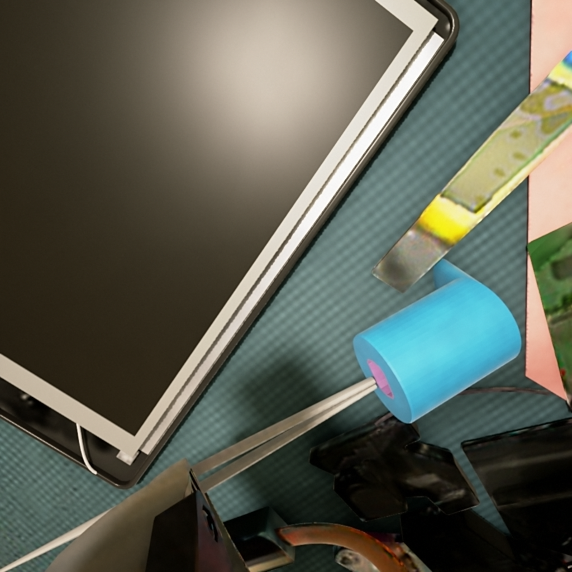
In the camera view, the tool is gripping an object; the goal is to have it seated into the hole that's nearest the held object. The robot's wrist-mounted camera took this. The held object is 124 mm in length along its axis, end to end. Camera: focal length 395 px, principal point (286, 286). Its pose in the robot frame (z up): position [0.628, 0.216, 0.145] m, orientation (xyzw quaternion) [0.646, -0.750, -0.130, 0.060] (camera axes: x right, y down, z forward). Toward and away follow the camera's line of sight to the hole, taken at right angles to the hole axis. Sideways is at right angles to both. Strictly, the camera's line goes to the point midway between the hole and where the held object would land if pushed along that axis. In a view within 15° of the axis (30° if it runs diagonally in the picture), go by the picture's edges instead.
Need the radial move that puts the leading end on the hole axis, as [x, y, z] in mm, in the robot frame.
[2.8, -0.8, 3.9]
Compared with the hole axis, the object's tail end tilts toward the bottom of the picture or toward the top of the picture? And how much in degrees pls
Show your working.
Leading end at (374, 382)
50 mm back along its center line: (222, 467)
If it were straight, that would be at (224, 471)
The difference has a component of 4.5 px toward the top of the picture
At about 3.79 px/mm, that's 4.5 / 3.79 = 1.2 mm
Its tail end leans asin(1.2 / 50) = 1° that way, so its leading end points toward the bottom of the picture
So: up, 1°
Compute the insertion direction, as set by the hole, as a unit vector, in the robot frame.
[0.24, -0.90, -0.36]
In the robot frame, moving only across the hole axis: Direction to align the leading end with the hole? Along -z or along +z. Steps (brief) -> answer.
Move toward the bottom of the picture ≈ 0.0 mm, along [-0.78, -0.40, 0.48]
Move to the far side ≈ -4.8 mm, along [-0.58, 0.16, -0.80]
z: 0.0 × 0.48 + -4.8 × -0.8 = 3.8 mm
So: +z
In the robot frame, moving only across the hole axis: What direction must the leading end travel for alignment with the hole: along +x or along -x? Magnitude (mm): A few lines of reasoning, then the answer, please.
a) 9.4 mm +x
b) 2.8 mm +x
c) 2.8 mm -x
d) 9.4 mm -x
Move toward the bottom of the picture ≈ 0.0 mm, along [-0.78, -0.40, 0.48]
Move to the far side ≈ -4.8 mm, along [-0.58, 0.16, -0.80]
x: 0.0 × -0.78 + -4.8 × -0.58 = 2.8 mm
So: b
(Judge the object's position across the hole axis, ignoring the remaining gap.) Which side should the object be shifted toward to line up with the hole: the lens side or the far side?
the lens side
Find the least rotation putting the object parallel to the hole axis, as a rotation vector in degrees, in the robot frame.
[0, 0, 1]
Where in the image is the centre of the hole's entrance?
(380, 378)
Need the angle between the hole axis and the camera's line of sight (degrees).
74°
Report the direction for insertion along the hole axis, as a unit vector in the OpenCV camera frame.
[0.87, -0.45, 0.18]
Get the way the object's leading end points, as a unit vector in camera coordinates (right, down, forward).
[0.89, -0.43, 0.18]
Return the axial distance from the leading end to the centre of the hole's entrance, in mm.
0.8 mm
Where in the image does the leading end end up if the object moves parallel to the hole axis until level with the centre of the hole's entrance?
(376, 380)
